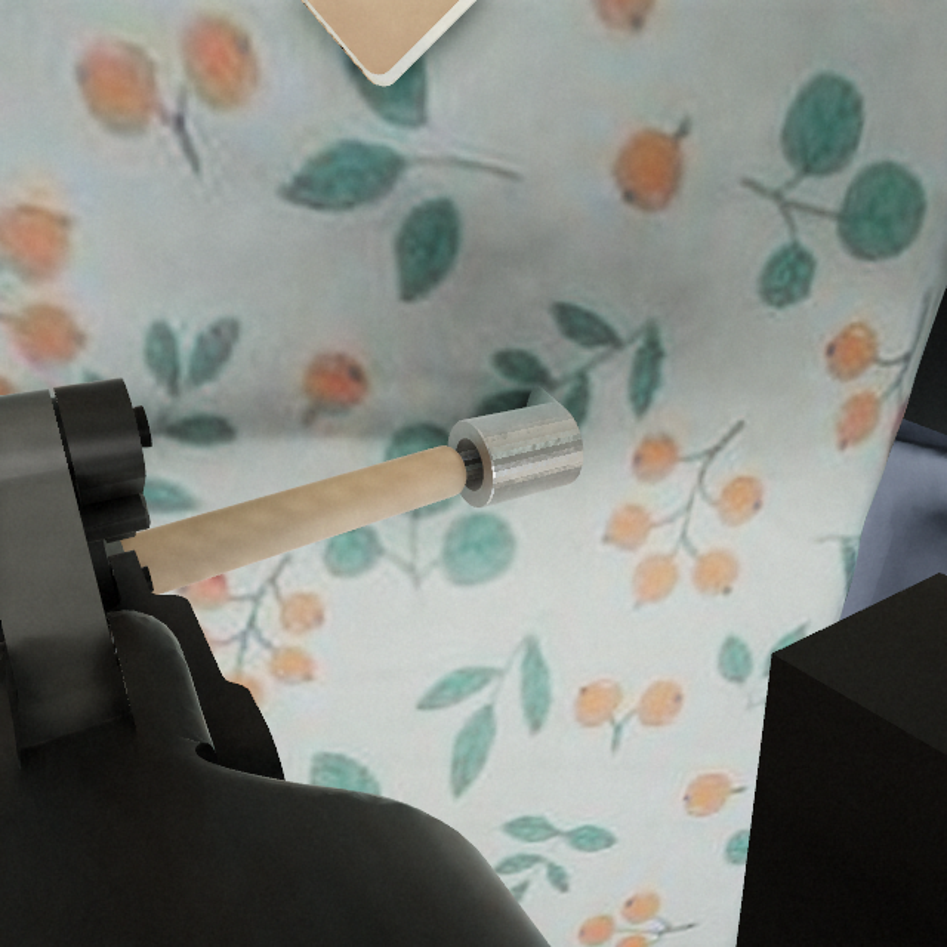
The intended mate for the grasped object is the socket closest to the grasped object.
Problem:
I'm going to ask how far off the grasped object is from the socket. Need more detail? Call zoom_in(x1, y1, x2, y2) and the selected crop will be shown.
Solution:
zoom_in(320, 340, 560, 580)
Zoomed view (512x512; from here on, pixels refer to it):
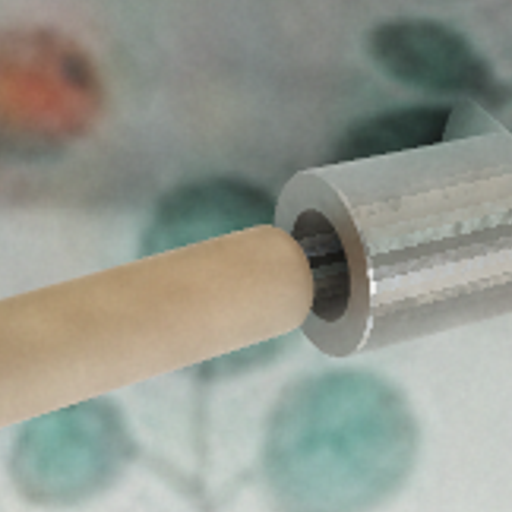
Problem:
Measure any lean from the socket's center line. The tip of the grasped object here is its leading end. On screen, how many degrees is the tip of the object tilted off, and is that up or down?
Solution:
3°, up
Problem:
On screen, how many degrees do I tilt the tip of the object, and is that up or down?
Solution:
3°, down
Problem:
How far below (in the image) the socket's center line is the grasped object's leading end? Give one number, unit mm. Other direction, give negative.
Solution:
0
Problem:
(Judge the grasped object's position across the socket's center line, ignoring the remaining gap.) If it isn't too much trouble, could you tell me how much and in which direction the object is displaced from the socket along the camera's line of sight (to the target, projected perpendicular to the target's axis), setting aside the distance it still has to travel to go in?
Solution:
4 mm away from the camera
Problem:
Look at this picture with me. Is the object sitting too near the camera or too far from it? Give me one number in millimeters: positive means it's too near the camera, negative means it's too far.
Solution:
-4 mm
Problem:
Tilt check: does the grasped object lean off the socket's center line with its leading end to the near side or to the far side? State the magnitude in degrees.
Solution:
far side, 6°
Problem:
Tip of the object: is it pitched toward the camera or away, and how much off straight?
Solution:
Away, 6°
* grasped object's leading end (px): (295, 271)
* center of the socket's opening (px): (319, 265)
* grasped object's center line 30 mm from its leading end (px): (121, 325)
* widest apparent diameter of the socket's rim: 115 px
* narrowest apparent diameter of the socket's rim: 54 px
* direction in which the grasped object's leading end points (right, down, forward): [0.78, -0.25, 0.57]
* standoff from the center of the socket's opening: 2 mm
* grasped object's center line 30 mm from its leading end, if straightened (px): (108, 315)
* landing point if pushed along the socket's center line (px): (307, 269)
